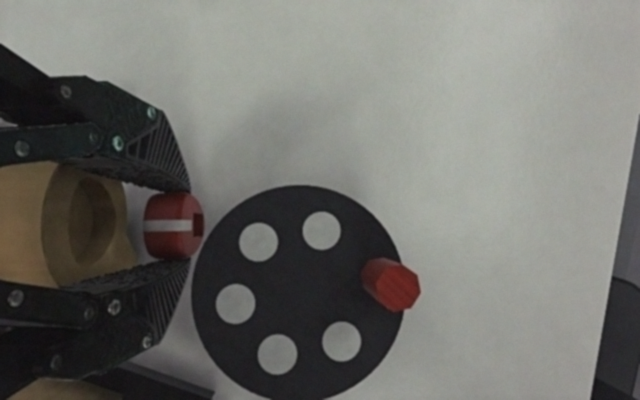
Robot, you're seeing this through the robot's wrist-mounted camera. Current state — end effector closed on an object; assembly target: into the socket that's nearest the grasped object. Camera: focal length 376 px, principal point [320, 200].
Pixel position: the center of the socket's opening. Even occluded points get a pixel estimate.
[93, 221]

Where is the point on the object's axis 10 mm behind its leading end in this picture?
[177, 225]

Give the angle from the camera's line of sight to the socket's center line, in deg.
62

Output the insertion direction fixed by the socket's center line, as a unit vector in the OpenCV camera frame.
[-1.00, -0.01, -0.05]

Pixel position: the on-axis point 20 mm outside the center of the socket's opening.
[140, 221]

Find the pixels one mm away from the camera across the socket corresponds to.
1.3

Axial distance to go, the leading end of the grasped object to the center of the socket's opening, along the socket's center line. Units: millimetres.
18.2 mm

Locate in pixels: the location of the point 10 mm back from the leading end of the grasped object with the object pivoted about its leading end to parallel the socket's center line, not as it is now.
[178, 225]

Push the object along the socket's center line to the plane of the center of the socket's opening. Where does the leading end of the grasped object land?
[120, 225]

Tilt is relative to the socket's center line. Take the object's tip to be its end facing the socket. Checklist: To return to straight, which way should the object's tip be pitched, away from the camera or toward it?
The tip should be pitched 6° toward the camera.

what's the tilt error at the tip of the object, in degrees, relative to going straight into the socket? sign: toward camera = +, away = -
-6°

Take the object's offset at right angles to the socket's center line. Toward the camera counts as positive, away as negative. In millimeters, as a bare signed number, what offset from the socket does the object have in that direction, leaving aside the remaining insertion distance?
-24.9

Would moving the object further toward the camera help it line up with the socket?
Yes

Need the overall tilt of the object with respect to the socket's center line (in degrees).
6
